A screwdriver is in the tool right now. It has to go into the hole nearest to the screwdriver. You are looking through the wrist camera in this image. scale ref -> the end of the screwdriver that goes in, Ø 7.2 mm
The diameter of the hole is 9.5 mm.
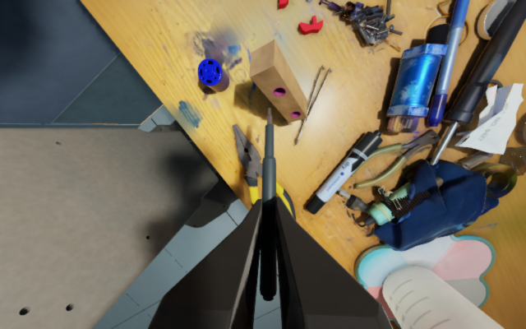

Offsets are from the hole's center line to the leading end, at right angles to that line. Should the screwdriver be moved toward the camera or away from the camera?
toward the camera
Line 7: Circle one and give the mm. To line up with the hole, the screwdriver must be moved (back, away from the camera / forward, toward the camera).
Forward, toward the camera, 5.6 mm
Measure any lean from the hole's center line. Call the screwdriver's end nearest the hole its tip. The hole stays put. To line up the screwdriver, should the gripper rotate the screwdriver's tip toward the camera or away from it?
Rotate the tip 2.0° toward the camera.
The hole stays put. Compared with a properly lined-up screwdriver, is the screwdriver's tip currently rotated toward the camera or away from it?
The tip is rotated 2.0° away from the camera.
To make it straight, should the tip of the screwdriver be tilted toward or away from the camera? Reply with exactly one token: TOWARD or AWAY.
TOWARD
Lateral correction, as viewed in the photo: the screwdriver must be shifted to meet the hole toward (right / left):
Right
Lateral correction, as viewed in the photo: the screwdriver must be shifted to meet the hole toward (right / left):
Right
